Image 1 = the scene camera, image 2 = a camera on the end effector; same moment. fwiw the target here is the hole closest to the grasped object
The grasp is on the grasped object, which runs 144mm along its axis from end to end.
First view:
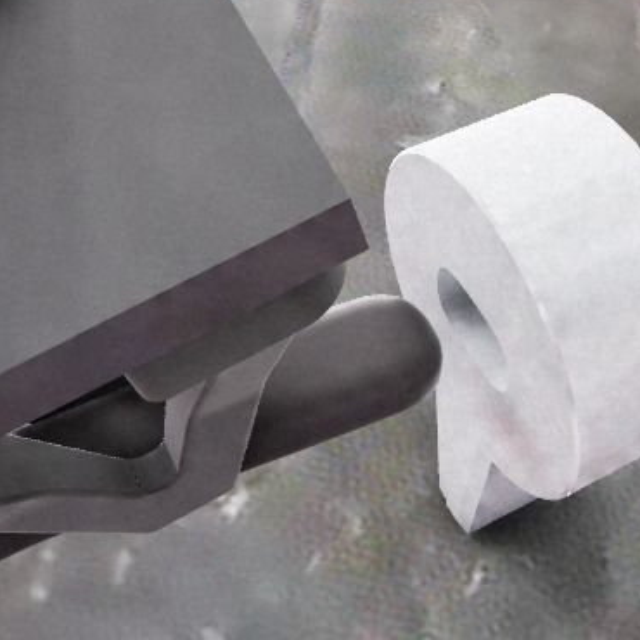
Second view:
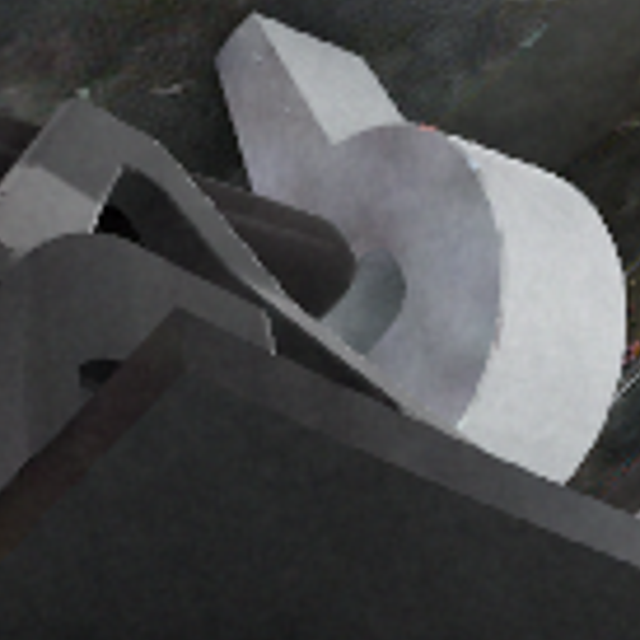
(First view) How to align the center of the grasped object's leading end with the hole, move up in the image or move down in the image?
down
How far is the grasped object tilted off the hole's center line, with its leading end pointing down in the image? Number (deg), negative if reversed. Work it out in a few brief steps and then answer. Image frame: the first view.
Leading end at (432, 334)
30 mm back along its center line: (247, 404)
If it were straight, that would be at (251, 415)
The difference has a component of 12.5 px up in the image
At about 6.89 px/mm, that's 12.5 / 6.89 = 1.8 mm
Its back end leans asin(1.8 / 30) = 3° that way, so its leading end points down in the image
So: +3
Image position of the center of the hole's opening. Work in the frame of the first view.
(471, 329)
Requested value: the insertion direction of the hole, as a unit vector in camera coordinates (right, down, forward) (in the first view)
[0.85, -0.38, 0.37]
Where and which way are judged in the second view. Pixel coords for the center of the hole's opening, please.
(353, 315)
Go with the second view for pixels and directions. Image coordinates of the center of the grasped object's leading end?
(333, 289)
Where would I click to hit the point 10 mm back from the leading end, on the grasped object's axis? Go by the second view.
(282, 273)
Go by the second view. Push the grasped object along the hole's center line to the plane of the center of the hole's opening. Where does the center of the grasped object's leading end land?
(361, 297)
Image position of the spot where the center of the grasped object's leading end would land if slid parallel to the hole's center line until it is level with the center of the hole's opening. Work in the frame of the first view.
(463, 321)
